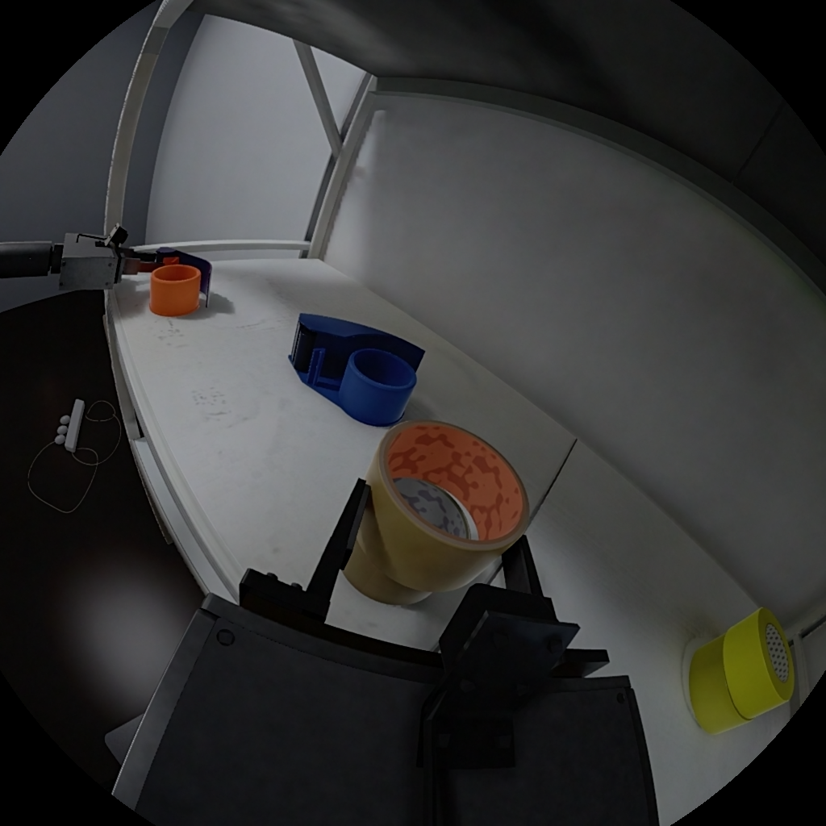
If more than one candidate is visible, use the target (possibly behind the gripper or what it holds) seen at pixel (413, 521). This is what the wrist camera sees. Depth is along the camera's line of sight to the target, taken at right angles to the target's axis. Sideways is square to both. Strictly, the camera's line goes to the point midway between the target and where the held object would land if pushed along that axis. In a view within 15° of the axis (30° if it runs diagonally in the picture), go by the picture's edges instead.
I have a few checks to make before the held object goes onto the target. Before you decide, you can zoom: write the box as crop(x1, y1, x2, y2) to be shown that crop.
crop(290, 450, 570, 730)
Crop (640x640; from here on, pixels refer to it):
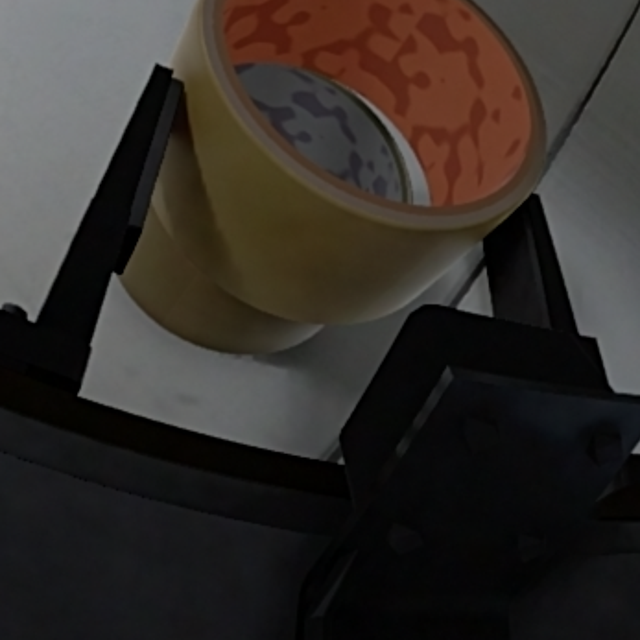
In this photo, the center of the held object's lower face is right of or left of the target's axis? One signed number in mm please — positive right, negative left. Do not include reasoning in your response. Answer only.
6.6
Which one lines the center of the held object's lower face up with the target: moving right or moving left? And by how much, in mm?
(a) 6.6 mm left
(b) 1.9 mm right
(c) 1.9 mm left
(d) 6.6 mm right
a
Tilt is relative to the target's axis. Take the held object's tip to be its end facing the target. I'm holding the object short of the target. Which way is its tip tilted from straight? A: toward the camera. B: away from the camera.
A
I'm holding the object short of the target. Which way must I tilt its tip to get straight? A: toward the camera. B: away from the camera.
B
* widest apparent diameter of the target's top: 298 px
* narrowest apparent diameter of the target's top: 230 px
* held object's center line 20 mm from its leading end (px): (336, 129)
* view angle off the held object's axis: 41°
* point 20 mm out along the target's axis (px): (308, 123)
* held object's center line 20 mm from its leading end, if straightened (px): (335, 130)
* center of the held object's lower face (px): (303, 173)
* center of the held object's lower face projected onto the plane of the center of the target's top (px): (283, 200)
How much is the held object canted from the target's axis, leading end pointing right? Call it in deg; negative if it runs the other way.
0
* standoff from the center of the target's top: 14.5 mm
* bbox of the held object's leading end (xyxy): [140, 48, 448, 325]
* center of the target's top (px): (281, 162)
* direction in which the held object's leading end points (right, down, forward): [-0.37, 0.75, 0.54]
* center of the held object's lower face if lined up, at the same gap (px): (300, 134)
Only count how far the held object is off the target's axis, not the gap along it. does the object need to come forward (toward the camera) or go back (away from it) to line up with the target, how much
back, 10.8 mm
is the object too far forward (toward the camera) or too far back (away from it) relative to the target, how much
too far forward, 10.8 mm
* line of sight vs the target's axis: 40°
